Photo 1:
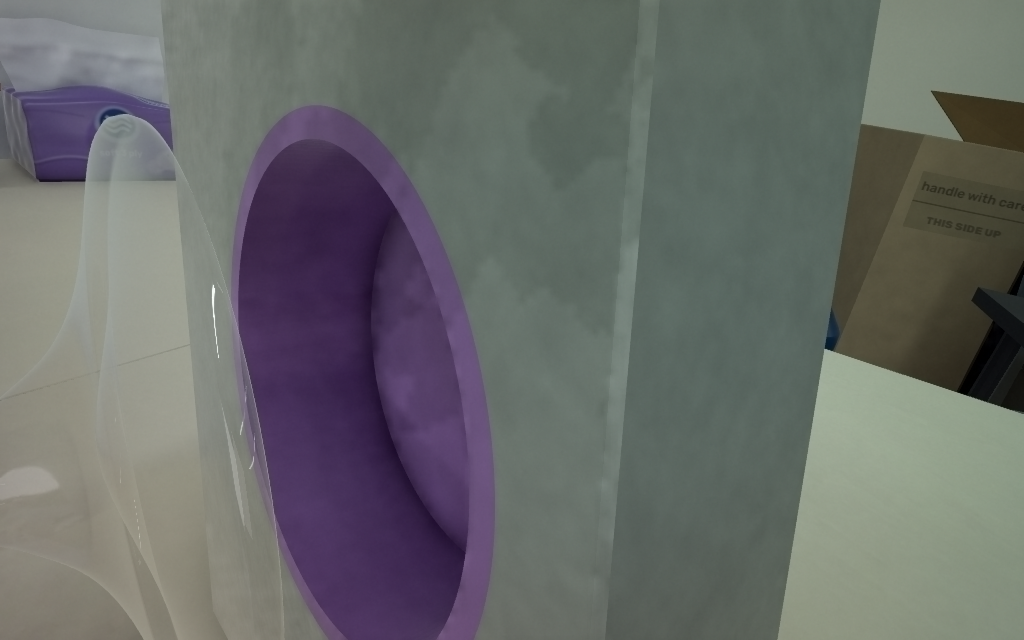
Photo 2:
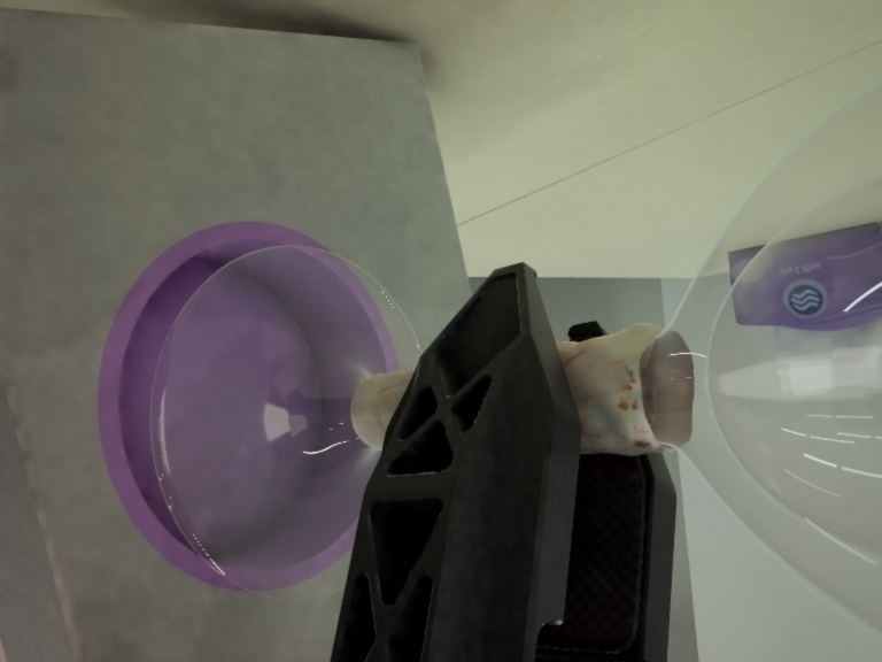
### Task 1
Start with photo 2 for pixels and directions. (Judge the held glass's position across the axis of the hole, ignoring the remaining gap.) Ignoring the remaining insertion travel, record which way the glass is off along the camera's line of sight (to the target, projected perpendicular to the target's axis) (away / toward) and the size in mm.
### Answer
Toward, 7.4 mm
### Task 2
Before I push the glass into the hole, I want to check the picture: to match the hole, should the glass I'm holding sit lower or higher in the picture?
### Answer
higher
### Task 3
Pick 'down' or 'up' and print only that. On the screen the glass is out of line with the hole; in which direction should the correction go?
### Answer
up
